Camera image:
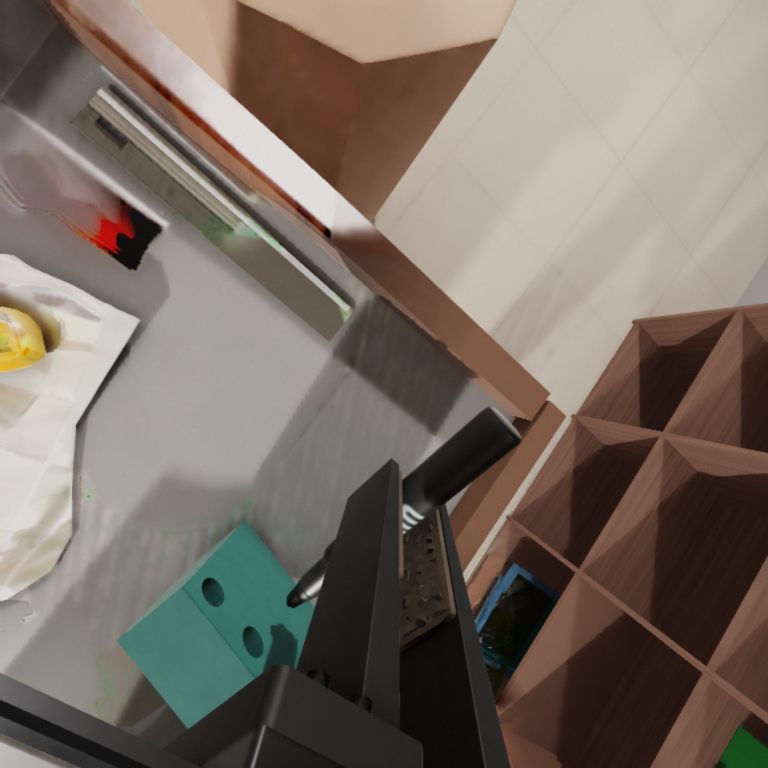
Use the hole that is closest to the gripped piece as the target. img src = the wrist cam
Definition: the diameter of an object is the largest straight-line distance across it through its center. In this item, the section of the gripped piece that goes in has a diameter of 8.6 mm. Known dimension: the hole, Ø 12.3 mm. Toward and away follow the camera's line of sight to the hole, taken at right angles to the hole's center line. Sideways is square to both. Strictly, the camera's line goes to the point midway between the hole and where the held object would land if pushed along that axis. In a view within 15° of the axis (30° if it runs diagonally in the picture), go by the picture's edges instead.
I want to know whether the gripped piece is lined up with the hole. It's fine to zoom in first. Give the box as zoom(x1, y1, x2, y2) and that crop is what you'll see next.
zoom(200, 540, 350, 690)
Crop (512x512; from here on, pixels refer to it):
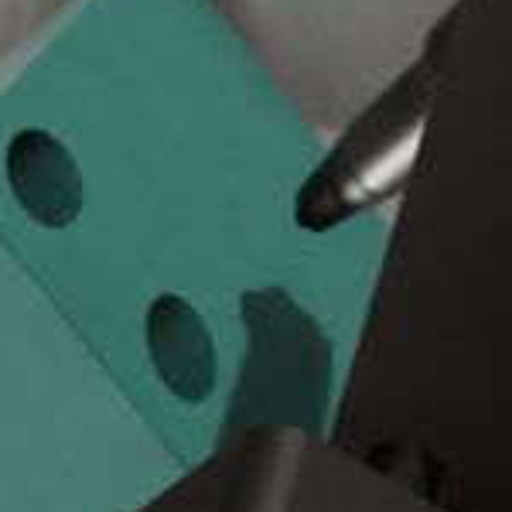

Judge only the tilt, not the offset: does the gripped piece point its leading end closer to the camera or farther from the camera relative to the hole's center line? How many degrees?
25° farther

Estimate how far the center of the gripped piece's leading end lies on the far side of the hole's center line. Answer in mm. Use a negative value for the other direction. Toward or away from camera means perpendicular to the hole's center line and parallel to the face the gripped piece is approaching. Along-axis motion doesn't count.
7.5

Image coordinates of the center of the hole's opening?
(181, 346)

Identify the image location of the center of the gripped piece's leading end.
(299, 219)

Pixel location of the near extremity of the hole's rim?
(155, 370)

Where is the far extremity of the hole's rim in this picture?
(205, 325)

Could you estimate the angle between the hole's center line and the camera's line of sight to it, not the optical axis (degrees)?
60

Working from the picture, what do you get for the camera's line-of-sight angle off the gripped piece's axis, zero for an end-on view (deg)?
40

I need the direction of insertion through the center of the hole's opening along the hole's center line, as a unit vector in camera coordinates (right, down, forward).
[-0.77, 0.62, -0.15]

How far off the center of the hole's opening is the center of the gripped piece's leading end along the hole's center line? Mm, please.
15.1 mm

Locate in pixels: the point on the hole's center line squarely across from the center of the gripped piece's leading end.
(285, 255)

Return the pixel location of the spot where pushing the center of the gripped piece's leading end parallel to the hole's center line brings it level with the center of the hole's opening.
(202, 305)
